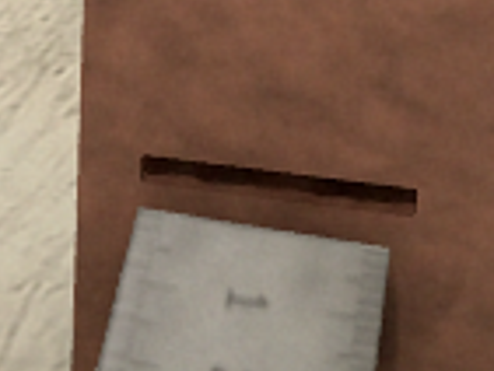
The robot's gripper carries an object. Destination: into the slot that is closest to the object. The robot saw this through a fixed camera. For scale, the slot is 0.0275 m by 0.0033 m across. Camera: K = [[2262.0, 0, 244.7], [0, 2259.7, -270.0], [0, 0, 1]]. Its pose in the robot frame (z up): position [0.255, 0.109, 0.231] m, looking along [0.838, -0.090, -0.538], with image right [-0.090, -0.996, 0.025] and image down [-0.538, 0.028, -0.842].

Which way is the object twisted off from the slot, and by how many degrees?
Clockwise, 3°
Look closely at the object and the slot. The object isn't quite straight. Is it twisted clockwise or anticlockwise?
clockwise
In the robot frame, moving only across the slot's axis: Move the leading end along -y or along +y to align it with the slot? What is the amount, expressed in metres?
-y, 0.0011 m
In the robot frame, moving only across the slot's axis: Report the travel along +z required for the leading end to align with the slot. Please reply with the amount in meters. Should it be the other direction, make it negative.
0.0041
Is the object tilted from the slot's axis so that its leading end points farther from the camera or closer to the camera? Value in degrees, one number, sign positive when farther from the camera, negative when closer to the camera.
-10
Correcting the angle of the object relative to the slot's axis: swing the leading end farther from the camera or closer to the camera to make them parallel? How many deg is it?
Farther, 10 degrees
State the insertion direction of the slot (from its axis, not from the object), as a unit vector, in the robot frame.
[0.95, -0.24, -0.20]
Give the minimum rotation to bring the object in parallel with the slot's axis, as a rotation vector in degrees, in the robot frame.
[2, 10, -1]
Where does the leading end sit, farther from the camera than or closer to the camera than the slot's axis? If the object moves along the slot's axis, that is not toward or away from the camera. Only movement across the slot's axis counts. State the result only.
Farther
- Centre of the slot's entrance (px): (277, 185)
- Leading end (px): (263, 230)
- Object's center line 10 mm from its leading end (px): (249, 303)
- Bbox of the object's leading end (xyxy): [139, 206, 389, 254]
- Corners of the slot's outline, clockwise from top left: (141, 154), (418, 189), (415, 217), (140, 182)
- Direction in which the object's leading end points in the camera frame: [0.14, -0.51, 0.85]
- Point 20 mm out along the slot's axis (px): (249, 304)
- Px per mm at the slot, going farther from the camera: 8.7
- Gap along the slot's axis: 0.0017 m
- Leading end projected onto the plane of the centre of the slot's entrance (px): (265, 221)
